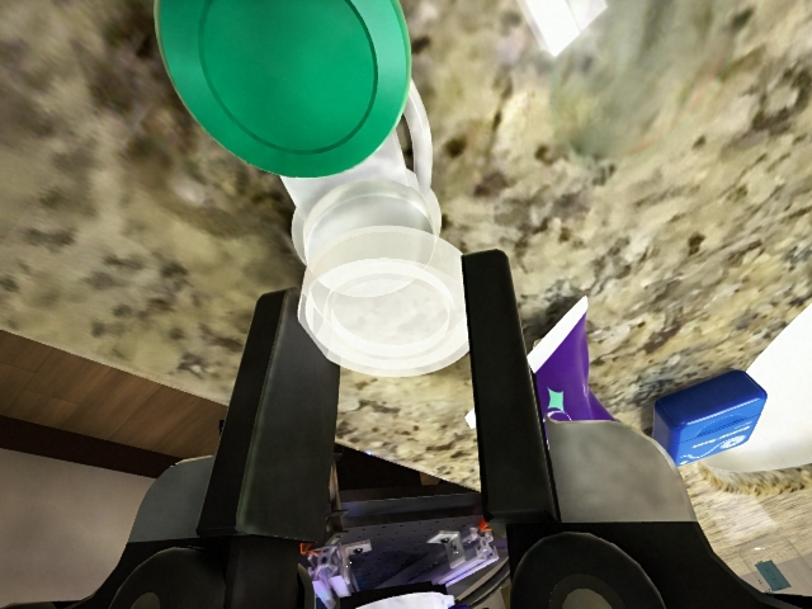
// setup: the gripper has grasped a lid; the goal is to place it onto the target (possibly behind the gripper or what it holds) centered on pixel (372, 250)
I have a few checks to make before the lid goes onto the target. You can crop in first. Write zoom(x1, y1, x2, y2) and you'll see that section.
zoom(230, 150, 510, 430)
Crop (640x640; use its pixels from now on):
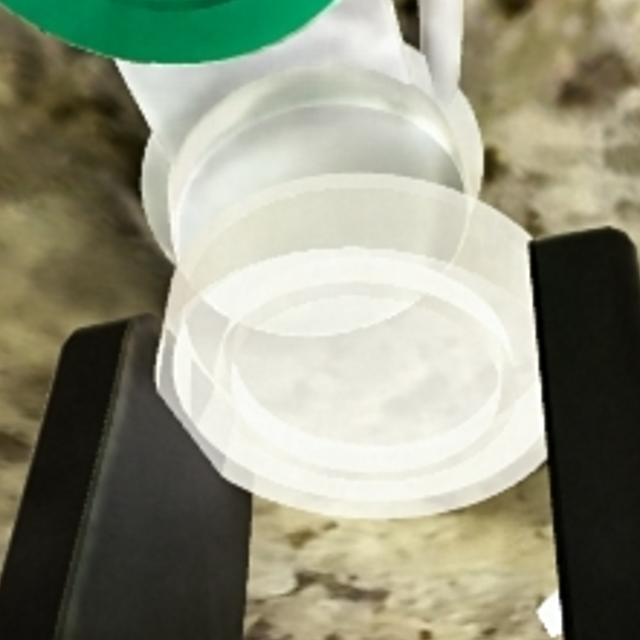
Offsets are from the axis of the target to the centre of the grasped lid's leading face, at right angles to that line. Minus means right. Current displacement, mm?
-2 mm
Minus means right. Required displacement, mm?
2 mm
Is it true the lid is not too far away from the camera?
No
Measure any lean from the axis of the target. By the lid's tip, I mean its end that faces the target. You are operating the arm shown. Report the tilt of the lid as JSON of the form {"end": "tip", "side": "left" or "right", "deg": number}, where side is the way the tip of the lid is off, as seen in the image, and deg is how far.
{"end": "tip", "side": "right", "deg": 12}
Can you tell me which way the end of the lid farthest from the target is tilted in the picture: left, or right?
Left
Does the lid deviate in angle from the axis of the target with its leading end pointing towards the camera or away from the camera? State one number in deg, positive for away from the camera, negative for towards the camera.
-3
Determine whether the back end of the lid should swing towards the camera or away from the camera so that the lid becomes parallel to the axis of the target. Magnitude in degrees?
towards, 3 degrees
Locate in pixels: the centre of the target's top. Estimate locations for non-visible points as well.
[325, 229]
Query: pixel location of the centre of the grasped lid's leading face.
[370, 334]
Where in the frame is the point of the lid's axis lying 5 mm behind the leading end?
[367, 381]
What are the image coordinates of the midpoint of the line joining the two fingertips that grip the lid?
[371, 338]
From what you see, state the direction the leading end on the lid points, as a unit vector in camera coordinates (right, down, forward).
[0.02, -0.73, 0.68]
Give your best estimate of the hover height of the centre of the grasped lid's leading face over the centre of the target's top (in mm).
12 mm
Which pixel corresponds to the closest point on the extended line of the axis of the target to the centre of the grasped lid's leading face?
[344, 317]
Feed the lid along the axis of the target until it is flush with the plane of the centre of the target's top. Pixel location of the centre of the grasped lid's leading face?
[348, 246]
